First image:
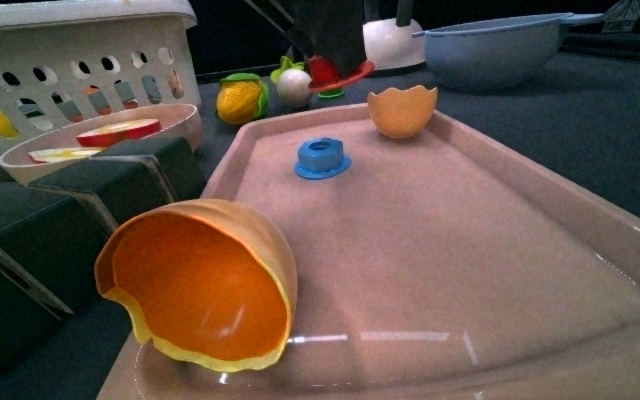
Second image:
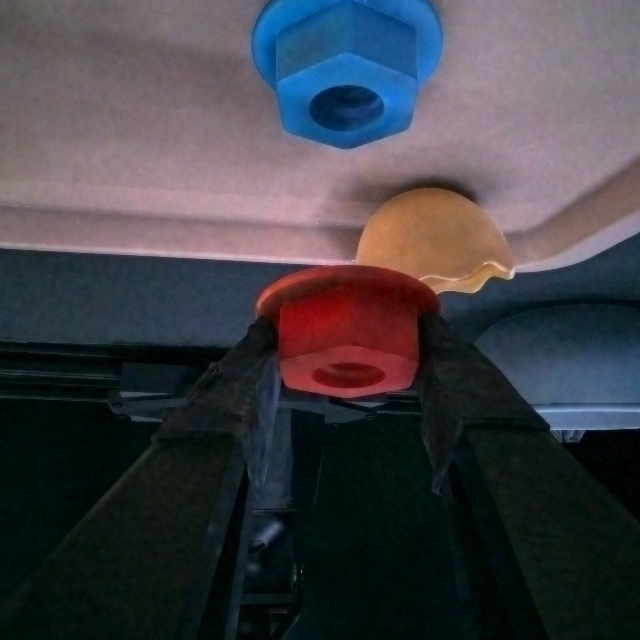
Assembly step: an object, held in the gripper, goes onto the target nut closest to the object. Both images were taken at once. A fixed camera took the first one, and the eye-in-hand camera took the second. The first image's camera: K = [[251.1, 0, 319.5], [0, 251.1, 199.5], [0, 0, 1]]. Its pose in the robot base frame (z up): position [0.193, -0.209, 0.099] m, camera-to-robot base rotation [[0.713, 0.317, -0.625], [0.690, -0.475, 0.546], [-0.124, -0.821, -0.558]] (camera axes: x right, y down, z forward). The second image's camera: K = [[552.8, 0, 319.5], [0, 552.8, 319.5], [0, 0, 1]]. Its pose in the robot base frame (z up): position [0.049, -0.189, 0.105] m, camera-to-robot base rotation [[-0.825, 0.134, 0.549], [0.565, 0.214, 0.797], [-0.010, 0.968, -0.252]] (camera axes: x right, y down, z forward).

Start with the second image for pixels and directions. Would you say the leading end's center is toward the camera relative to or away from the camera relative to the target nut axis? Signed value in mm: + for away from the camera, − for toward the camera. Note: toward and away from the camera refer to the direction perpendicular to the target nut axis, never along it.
15.2
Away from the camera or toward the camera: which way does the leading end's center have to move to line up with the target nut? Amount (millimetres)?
15.2 mm toward
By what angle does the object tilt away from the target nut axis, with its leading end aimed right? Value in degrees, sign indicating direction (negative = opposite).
0
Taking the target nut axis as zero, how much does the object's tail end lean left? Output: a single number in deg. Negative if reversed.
0
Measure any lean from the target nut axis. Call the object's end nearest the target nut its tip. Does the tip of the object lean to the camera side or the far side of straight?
It leans to the far side, by 11°.
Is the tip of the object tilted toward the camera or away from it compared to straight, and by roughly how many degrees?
Away from the camera, 11°
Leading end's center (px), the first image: (340,78)
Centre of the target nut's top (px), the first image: (319,145)
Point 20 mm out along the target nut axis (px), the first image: (315,109)
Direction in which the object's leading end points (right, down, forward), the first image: [0.31, 0.76, 0.57]
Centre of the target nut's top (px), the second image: (346,110)
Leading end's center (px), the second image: (347,310)
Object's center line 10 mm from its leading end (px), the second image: (347,359)
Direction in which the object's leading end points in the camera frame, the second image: [0.02, -0.90, 0.44]
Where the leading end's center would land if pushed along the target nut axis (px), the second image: (347,156)
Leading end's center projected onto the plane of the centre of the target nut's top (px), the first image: (345,139)
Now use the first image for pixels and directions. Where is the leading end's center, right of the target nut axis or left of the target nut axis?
Right
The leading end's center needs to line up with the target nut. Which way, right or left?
Left
